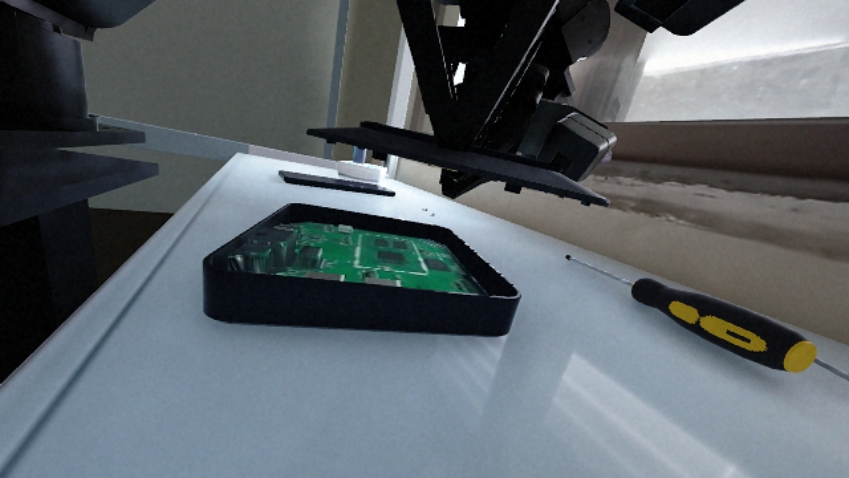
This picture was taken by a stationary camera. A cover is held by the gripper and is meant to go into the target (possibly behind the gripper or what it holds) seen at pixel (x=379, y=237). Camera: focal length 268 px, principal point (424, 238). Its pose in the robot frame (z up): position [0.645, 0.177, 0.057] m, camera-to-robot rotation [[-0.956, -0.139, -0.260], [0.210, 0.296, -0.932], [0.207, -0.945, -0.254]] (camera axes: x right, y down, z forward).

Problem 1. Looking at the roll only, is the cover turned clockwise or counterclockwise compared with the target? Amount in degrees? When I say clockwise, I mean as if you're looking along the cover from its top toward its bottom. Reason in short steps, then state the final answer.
Across its bottom, its midline runs from (359, 150) to (561, 199)
Matched to the target, that would run from (349, 149) to (542, 194)
So it's rolled about 23° clockwise
=> 23 degrees clockwise
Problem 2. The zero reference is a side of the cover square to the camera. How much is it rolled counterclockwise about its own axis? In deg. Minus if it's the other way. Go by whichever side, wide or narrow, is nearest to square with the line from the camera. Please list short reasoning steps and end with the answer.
Across its bottom, its midline runs from (359, 150) to (561, 199)
Square to the camera, that would run from (356, 150) to (558, 199)
So it's rolled about 4° clockwise
=> -4
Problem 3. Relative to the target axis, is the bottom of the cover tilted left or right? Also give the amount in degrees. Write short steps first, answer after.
Bottom at (455, 174)
10 mm back along its center line: (460, 154)
If it were straight, that would be at (460, 154)
The difference has a component of 0.4 px right
At about 1.97 px/mm, that's 0.4 / 1.97 = 0.2 mm
Its top leans asin(0.2 / 10) = 1° that way, so its bottom points left
=> 1 degree left
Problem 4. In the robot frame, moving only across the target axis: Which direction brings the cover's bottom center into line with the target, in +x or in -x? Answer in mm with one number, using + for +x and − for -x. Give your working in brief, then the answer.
Move right ≈ -32.1 mm, along [-0.98, 0.22, 0.00]
Move away from the camera ≈ -8.2 mm, along [-0.22, -0.98, 0.00]
x: -32.1 × -0.98 + -8.2 × -0.22 = 33.3 mm
=> 33.3
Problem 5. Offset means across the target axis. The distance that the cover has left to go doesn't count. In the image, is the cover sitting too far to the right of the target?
Yes
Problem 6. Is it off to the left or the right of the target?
right
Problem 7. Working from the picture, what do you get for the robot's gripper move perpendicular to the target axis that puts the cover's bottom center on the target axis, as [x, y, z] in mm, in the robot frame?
[33.1, 1.0, 0.0]
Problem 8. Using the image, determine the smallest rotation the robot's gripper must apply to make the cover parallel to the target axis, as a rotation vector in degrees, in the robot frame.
[2, 1, 0]
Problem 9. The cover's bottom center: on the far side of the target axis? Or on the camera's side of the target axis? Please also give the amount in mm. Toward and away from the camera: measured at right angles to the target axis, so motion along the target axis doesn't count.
Unclear from this view: probably between 1.0 mm to the far side and 11.0 mm to the far side. I'd look again from closer, or from another side.
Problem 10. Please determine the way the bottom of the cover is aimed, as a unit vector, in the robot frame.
[0.01, -0.03, -1.00]
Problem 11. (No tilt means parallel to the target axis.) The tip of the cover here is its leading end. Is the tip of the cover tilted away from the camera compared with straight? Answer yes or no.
yes
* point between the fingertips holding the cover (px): (460, 152)
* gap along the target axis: 39.2 mm
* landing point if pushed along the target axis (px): (439, 245)
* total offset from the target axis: 33.1 mm
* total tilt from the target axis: 2 degrees
